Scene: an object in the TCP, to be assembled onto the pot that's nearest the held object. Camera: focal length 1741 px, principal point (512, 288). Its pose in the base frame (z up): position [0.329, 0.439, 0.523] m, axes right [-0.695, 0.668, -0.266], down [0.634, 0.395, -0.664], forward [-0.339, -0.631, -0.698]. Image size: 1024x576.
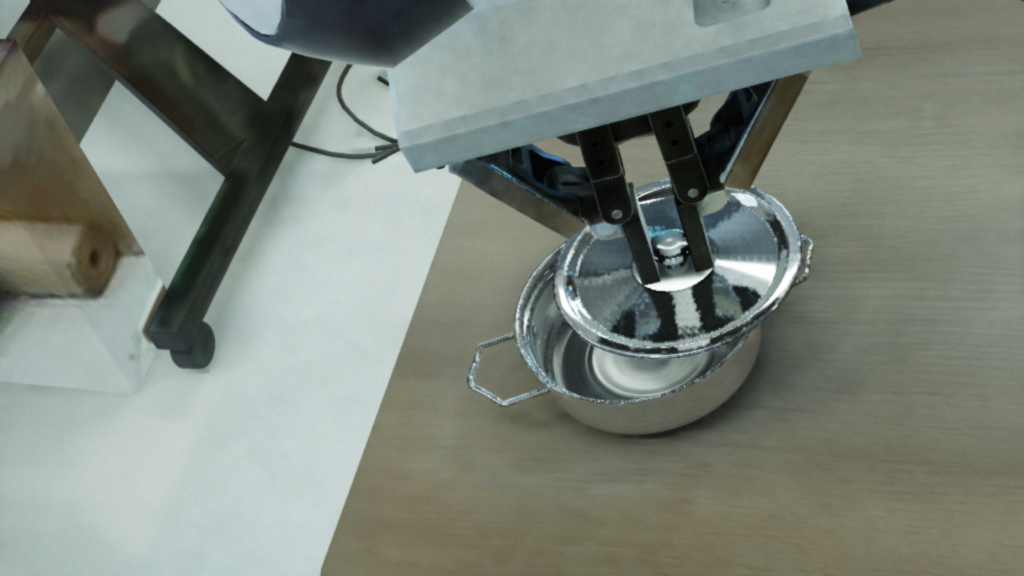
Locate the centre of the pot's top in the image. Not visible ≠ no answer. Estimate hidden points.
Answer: (636, 302)
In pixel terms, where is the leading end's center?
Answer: (676, 266)
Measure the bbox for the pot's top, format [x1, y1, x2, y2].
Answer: [513, 210, 763, 403]
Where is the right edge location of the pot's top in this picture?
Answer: (760, 264)
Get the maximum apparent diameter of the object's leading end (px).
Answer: 253 px
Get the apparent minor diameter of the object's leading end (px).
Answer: 175 px
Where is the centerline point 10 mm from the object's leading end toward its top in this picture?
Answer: (671, 248)
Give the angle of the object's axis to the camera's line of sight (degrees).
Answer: 46 degrees
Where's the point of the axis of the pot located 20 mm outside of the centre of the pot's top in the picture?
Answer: (625, 268)
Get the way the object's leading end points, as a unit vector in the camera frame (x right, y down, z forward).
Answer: [0.25, 0.68, 0.68]
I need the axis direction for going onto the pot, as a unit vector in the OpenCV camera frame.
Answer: [0.27, 0.66, 0.70]
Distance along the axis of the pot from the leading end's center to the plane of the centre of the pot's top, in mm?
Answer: 2 mm
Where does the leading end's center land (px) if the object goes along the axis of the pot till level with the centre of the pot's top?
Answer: (677, 269)
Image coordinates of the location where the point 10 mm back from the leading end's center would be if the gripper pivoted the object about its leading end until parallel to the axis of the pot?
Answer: (671, 249)
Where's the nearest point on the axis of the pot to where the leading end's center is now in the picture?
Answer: (635, 299)
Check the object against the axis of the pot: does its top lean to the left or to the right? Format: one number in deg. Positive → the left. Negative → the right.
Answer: -1
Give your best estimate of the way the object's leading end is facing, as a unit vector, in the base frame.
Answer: [0.03, 0.01, -1.00]
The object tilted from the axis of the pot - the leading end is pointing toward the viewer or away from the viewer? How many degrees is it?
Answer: Toward, 1 degree
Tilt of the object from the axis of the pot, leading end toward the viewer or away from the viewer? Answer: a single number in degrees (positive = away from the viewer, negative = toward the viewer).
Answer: -1
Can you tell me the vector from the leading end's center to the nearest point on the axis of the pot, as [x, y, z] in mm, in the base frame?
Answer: [21.7, -2.1, 0.0]
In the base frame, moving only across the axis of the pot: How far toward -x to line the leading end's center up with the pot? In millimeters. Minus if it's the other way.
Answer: -22
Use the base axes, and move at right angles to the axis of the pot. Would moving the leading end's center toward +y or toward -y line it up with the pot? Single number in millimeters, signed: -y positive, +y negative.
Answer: 2
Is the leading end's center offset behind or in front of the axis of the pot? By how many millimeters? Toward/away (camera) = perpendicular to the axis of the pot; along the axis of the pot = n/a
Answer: Behind, 11 mm
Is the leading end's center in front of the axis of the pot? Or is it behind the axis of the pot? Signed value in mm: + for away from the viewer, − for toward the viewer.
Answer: 11
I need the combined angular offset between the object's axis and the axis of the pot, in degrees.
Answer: 2 degrees
